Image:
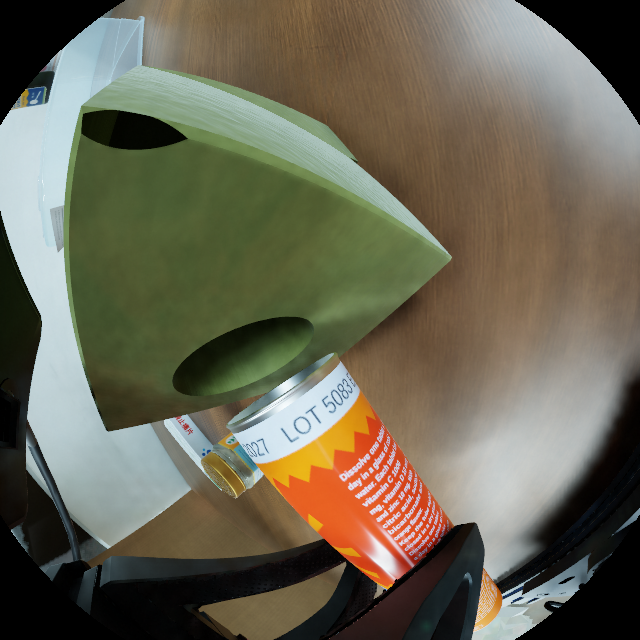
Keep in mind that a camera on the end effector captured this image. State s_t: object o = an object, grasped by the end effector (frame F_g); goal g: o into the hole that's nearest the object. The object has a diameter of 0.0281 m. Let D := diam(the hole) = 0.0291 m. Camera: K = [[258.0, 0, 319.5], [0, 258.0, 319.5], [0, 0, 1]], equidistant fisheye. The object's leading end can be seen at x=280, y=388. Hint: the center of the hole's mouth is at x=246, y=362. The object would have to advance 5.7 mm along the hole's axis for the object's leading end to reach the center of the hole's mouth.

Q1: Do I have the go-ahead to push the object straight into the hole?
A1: No. Swing the object's rear end 8° left and 15° towards the camera, pivoting on its leading end. Move the object 4.0 mm left and 7.3 mm towards the camera. Then slide it straight in.
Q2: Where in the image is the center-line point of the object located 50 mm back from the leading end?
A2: x=394, y=532
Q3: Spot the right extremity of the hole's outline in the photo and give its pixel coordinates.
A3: x=313, y=332
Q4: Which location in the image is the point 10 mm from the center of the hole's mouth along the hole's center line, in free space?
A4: x=268, y=410
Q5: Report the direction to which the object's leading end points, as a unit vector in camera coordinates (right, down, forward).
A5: [-0.56, -0.83, 0.06]
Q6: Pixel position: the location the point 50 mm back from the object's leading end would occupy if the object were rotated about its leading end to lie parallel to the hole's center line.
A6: x=391, y=572
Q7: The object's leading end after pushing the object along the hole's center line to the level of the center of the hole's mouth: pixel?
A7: x=269, y=365
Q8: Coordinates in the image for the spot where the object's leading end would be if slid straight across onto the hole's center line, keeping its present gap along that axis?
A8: x=258, y=389
